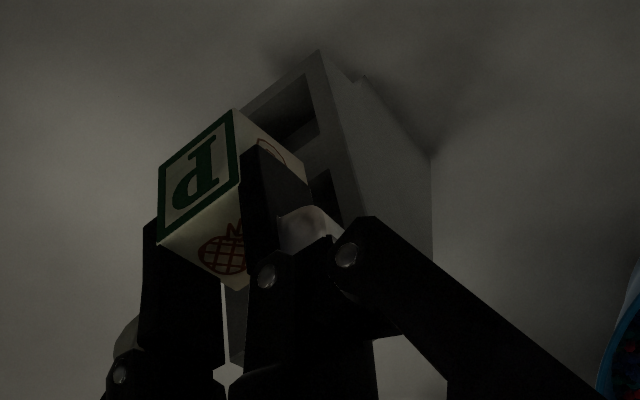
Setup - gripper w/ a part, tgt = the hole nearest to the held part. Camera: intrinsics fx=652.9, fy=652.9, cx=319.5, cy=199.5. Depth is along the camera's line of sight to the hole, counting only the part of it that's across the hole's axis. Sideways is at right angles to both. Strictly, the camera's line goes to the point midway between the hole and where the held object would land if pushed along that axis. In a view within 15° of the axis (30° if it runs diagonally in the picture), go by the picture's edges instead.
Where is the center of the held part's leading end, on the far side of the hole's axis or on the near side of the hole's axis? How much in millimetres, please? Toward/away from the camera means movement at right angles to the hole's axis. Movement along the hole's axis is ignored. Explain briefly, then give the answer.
Leading end at (272,226), hole at (292,238)
Gap along the axis ≈ 6.1 mm
Pushed straight in, it lands at (286,236)
Its miss has a component of 7.1 px to the far side
Scale that way ≈ 2.19 px/mm
Offset = 7.1 / 2.19 = 3.2 mm
Final answer: 3.2 mm to the far side

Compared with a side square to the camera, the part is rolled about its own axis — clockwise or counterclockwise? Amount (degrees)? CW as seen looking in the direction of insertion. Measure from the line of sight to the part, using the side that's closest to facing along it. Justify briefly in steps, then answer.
Across its leading end, its midline runs from (234,252) to (312,198)
Square to the camera, that would run from (242,270) to (301,183)
So it's rolled about 33° clockwise
Final answer: 33 degrees clockwise

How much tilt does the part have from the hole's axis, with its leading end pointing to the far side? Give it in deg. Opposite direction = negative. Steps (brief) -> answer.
If it were straight, the part would be seen about 53° from end-on
It's seen about 54° from end-on
Its tail end leans 54 - 53 = 1° to the far side, so its leading end points to the near side
Final answer: -1

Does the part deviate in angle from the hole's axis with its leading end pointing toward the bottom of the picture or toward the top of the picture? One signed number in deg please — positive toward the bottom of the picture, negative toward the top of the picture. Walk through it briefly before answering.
Leading end at (272,226)
20 mm back along its center line: (221,191)
If it were straight, that would be at (222,191)
The difference has a component of 0.8 px toward the bottom of the picture
At about 3.82 px/mm, that's 0.8 / 3.82 = 0.2 mm
Its tail end leans asin(0.2 / 20) = 1° that way, so its leading end points toward the top of the picture
Final answer: -1

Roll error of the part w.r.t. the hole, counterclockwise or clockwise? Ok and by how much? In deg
0 degrees
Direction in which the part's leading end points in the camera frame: [0.62, 0.48, 0.62]
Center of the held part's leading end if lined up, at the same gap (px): (279,229)
